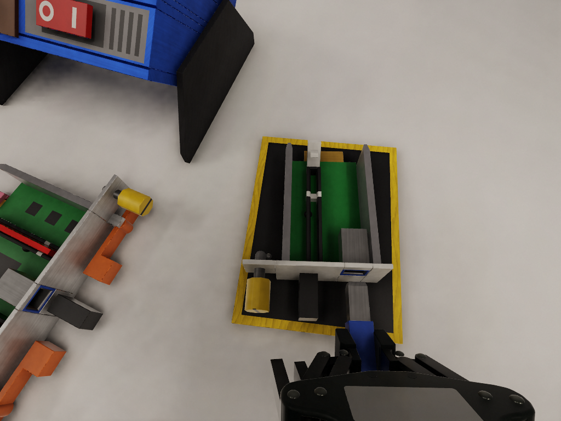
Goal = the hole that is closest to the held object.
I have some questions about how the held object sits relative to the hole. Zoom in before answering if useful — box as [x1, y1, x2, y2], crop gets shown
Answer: [290, 260, 400, 370]
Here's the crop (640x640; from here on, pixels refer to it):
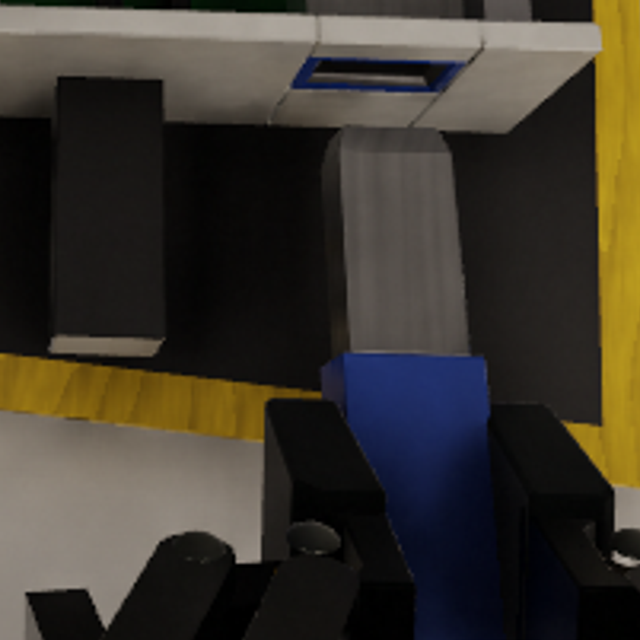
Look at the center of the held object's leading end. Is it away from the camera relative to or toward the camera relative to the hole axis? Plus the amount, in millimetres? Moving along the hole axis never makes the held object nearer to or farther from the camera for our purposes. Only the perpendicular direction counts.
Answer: 4.2 mm toward
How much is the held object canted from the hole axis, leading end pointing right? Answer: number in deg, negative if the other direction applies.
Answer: -1
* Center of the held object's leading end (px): [382, 133]
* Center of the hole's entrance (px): [376, 76]
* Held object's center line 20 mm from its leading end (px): [397, 330]
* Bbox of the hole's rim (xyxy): [307, 61, 449, 89]
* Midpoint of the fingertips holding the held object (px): [403, 485]
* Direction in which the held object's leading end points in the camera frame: [0.03, -0.90, 0.44]
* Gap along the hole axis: 7.3 mm
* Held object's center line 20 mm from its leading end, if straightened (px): [395, 330]
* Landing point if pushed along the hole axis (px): [378, 66]
